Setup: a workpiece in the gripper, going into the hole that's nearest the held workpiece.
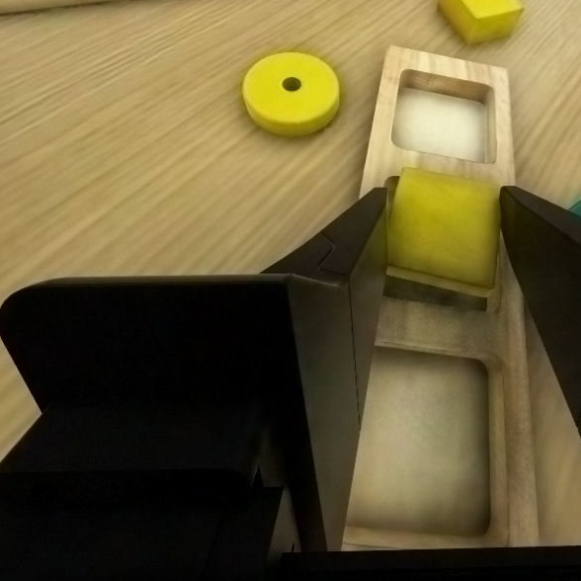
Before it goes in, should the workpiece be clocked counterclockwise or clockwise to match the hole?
counterclockwise

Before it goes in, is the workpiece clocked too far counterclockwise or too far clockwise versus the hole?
clockwise

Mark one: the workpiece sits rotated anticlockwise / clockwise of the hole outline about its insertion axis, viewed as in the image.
clockwise

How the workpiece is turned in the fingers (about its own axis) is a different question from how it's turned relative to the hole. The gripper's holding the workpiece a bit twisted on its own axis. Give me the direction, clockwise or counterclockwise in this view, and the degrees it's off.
Clockwise, 14°

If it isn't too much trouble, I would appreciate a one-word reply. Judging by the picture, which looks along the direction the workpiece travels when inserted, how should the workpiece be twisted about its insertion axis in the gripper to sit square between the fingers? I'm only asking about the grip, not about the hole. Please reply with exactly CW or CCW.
CCW

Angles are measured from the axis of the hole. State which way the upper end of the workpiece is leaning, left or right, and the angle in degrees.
Left, 9 degrees
